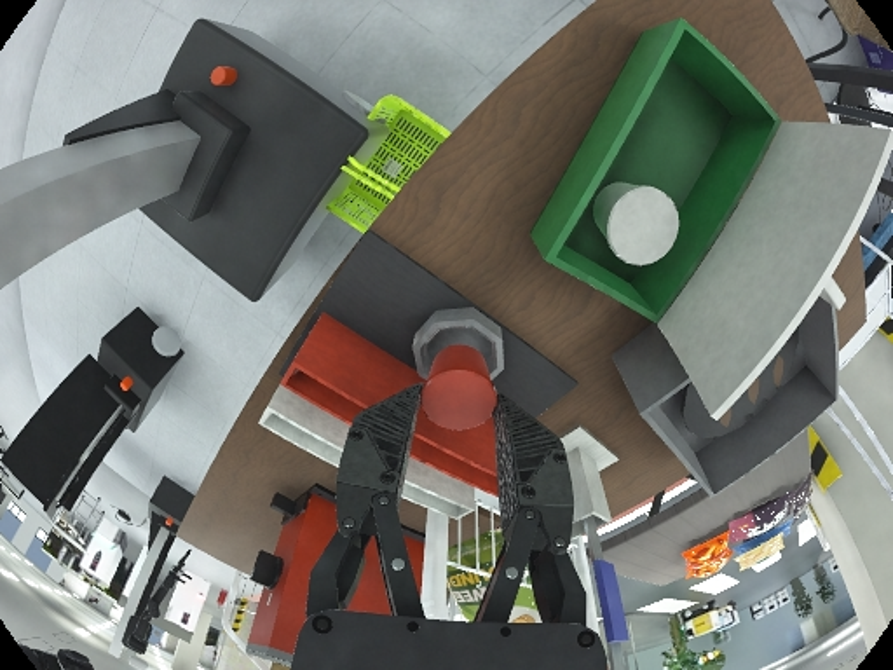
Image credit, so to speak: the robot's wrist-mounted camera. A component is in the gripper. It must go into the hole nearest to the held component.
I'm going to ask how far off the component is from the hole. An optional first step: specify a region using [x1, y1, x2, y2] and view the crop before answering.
[360, 270, 540, 450]
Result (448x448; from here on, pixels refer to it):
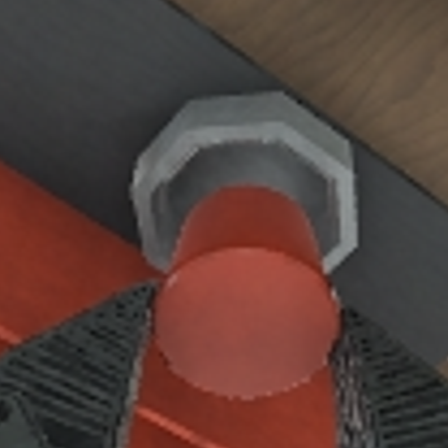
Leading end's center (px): (247, 242)
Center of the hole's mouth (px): (246, 220)
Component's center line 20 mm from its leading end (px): (246, 291)
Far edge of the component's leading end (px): (246, 296)
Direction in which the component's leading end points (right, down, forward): [0.04, -0.47, 0.88]
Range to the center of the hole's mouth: 22.2 cm
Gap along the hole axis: 6.5 mm
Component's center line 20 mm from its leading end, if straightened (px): (246, 298)
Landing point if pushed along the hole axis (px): (247, 226)
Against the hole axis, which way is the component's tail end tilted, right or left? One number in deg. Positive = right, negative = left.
0.0
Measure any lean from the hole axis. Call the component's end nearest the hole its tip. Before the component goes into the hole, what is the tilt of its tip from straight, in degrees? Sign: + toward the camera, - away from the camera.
-5.4°
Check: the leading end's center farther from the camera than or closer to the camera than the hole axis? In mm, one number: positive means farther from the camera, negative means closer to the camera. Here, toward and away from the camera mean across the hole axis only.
+1.8
